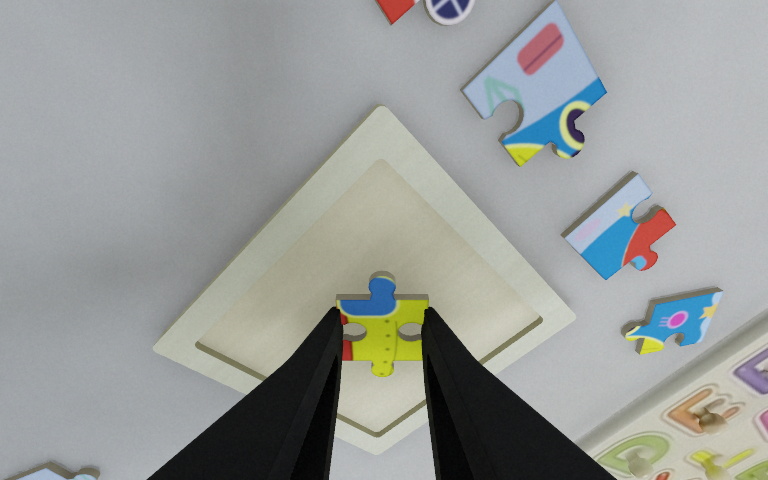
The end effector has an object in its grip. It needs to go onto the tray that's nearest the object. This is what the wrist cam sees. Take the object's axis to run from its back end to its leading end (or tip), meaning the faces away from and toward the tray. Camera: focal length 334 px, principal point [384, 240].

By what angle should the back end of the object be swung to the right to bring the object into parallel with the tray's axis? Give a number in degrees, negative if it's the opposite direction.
+7
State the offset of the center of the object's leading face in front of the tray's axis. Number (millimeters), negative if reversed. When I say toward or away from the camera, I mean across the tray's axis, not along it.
+4.8
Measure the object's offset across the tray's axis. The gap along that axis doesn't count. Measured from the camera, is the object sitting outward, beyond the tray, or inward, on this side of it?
Inward
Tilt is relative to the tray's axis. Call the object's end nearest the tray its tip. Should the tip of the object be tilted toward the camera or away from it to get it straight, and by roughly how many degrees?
Away from the camera, 3°
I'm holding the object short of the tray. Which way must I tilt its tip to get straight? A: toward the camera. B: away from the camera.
B
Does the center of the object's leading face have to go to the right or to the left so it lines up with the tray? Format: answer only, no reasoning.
Left
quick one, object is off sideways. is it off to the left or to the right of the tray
to the right
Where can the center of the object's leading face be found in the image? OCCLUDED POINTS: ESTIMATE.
[382, 326]
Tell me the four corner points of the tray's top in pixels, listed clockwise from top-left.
[380, 152], [542, 316], [377, 433], [194, 340]
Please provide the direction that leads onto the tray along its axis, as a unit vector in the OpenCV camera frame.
[-0.12, -0.47, 0.87]
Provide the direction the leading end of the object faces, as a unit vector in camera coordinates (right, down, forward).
[0.00, -0.53, 0.85]
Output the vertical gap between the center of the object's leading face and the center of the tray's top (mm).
5.0 mm
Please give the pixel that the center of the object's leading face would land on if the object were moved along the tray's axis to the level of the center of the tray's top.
[380, 316]
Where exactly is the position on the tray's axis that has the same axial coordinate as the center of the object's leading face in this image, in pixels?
[379, 337]
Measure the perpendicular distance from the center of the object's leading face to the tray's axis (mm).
5.0 mm
